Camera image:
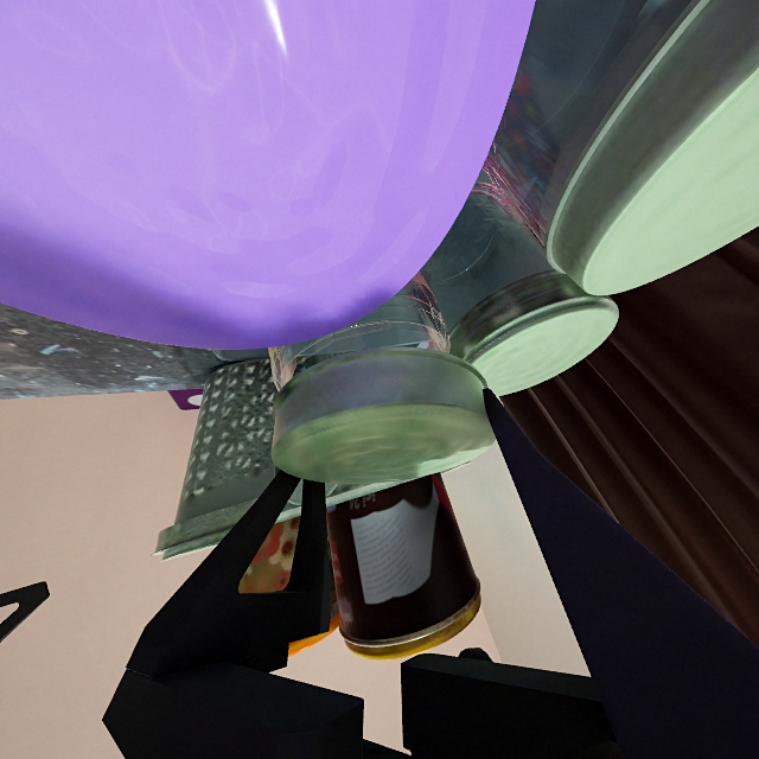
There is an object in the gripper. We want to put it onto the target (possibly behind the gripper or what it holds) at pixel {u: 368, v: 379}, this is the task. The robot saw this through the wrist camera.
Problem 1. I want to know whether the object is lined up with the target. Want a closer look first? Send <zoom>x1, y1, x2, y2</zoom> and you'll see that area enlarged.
<zoom>210, 150, 600, 540</zoom>
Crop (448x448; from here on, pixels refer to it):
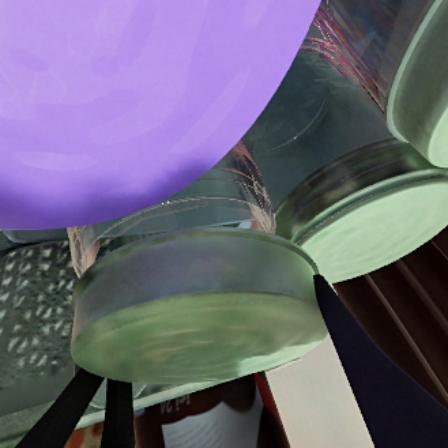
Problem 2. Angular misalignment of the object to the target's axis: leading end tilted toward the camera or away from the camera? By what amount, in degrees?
11 deg away
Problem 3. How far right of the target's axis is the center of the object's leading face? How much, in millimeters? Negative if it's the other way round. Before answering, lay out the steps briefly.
Leading end at (198, 308), target at (182, 264)
Gap along the axis ≈ 22.2 mm
Pushed straight on, it lands at (185, 262)
Its miss has a component of 3.4 px right
Scale that way ≈ 2.2 px/mm
Offset = 3.4 / 2.2 = 1.5 mm
Final answer: 1.5
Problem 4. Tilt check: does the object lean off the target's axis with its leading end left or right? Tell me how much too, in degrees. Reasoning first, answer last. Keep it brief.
Leading end at (198, 308)
10 mm back along its center line: (201, 331)
If it were straight, that would be at (204, 332)
The difference has a component of 3.5 px left
At about 2.5 px/mm, that's 3.5 / 2.5 = 1.4 mm
Its tail end leans asin(1.4 / 10) = 8° that way, so its leading end points right
Final answer: 8 deg right
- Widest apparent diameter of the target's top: 205 px
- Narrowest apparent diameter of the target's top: 92 px
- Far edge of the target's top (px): (191, 294)
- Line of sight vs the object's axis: 64 deg
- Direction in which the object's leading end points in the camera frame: [-0.10, -0.80, 0.59]
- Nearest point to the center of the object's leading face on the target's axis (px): (194, 310)
